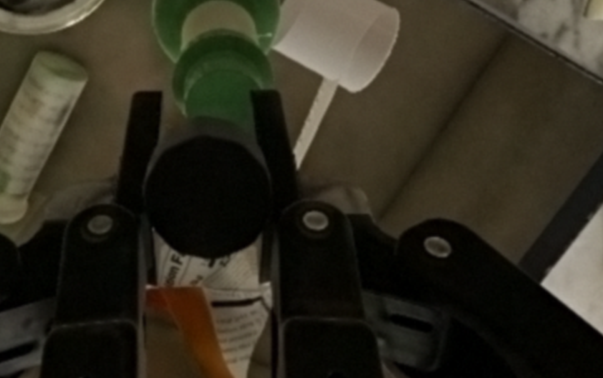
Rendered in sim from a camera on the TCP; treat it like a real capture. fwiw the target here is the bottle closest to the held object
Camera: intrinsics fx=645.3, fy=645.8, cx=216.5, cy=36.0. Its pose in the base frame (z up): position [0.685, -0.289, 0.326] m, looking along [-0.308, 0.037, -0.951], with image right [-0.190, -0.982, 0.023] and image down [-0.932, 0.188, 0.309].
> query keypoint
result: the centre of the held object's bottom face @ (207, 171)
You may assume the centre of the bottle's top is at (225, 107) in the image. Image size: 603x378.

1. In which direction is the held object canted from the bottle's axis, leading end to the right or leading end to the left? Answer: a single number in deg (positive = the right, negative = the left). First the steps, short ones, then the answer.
Leading end at (207, 171)
10 mm back along its center line: (207, 190)
If it were straight, that would be at (207, 200)
The difference has a component of 0.1 px to the left
At about 5.59 px/mm, that's 0.1 / 5.59 = 0.0 mm
Its back end leans asin(0.0 / 10) = 0° that way
Answer: 0
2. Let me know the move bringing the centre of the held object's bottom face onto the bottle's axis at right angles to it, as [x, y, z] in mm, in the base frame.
[-4.0, -4.1, 0.0]
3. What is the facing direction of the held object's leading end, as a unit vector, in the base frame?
[-0.18, 0.02, -0.98]
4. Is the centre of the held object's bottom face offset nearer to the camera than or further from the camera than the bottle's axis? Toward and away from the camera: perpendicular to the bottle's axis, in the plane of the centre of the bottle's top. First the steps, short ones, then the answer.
Leading end at (207, 171), bottle at (225, 107)
Gap along the axis ≈ 37.1 mm
Pushed straight on, it lands at (206, 95)
Its miss has a component of 12.4 px nearer to the camera
Scale that way ≈ 3.69 px/mm
Offset = 12.4 / 3.69 = 3.4 mm
Answer: Nearer
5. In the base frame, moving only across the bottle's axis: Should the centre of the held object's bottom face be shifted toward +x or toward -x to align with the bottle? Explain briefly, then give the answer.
Move to the right ≈ 4.6 mm, along [-0.14, -0.99, 0.00]
Move further from the camera ≈ 3.4 mm, along [-0.99, 0.14, 0.00]
x: 4.6 × -0.14 + 3.4 × -0.99 = -4.0 mm
Answer: -x
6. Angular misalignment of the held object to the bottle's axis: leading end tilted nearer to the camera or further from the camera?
Further
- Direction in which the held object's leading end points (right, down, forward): [-0.01, -0.13, 0.99]
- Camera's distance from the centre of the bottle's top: 16.2 cm
